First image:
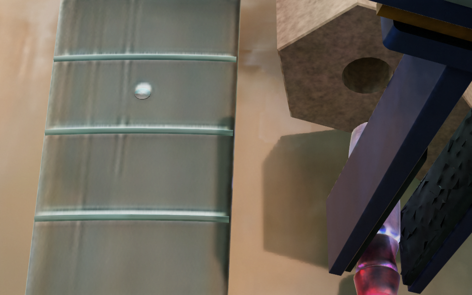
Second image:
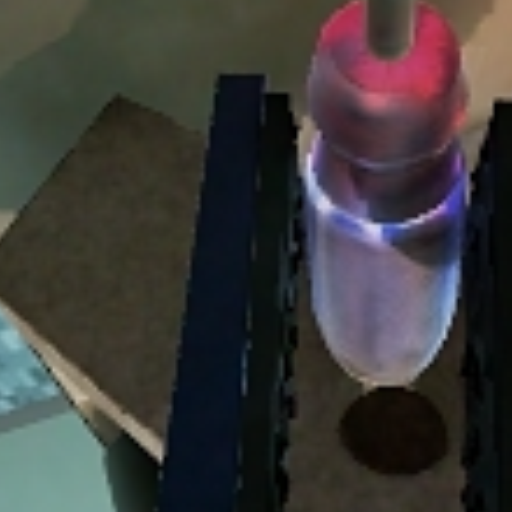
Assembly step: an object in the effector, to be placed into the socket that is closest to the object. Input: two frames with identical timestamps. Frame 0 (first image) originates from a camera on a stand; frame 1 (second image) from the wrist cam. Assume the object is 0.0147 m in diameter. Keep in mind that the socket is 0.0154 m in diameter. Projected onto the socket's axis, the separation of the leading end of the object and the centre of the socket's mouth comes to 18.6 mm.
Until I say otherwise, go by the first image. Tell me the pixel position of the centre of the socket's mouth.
(367, 75)
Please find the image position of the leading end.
(372, 131)
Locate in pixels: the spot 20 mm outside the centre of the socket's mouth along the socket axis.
(371, 123)
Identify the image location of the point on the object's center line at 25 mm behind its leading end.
(374, 202)
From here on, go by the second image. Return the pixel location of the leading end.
(383, 334)
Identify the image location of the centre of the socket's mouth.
(398, 409)
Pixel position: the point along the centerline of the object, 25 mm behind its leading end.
(385, 232)
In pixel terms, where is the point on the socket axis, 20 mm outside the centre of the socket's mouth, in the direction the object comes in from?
(405, 372)
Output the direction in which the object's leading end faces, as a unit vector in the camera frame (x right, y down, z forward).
[-0.03, 0.58, 0.81]
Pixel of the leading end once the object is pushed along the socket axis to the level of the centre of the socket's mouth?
(379, 371)
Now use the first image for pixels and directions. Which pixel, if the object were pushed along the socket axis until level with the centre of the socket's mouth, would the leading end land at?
(368, 87)
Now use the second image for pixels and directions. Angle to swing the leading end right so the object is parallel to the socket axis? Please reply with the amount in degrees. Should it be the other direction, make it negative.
-1
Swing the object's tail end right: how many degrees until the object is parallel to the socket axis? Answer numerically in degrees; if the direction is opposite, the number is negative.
1
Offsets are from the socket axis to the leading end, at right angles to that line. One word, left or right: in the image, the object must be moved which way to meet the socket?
right
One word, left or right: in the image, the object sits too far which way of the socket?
left
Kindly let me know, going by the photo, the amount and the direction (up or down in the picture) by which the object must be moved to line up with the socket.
Down, 4.4 mm
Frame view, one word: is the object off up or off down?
up
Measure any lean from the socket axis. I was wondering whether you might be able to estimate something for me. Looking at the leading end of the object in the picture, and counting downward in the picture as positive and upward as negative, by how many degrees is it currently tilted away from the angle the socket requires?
+8°
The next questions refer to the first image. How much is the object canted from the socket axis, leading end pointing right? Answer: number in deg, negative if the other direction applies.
2
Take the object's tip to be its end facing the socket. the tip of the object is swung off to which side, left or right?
right
